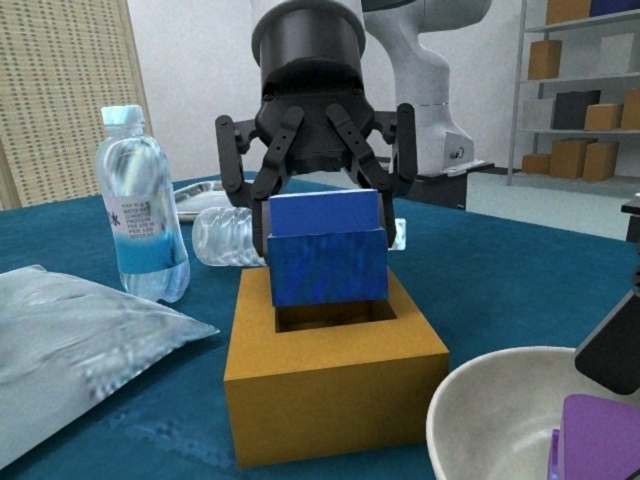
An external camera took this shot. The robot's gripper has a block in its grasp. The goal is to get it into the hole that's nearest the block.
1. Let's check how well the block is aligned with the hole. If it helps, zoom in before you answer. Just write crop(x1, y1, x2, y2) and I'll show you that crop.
crop(180, 160, 410, 390)
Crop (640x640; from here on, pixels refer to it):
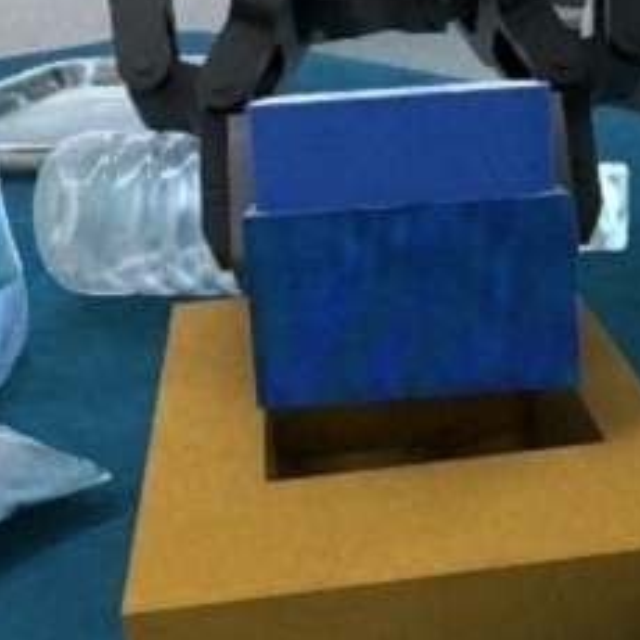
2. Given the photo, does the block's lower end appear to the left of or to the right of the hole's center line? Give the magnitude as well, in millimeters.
0.0 mm
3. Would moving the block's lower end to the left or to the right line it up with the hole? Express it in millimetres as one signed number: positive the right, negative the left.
0.0
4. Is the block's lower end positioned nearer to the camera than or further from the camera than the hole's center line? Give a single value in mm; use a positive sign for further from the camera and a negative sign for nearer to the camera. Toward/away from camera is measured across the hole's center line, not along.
1.0
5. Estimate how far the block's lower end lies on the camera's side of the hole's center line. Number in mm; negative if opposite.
-1.0
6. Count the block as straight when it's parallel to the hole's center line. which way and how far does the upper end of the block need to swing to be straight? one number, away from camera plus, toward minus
-11°
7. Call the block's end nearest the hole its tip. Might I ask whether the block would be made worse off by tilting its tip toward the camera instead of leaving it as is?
Yes
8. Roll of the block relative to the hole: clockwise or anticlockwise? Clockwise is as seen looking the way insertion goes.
Clockwise
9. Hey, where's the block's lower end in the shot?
x=412, y=355
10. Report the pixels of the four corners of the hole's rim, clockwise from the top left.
x=262, y=337, x=528, y=309, x=607, y=442, x=265, y=482
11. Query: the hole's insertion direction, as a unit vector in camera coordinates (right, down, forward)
[0.07, 0.94, 0.32]
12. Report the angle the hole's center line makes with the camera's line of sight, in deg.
63°
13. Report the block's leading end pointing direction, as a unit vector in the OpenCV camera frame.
[0.07, 0.99, 0.14]
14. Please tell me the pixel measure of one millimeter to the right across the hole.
4.5
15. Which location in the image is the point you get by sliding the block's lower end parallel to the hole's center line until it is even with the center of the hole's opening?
x=414, y=381
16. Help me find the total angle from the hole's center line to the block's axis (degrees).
11°
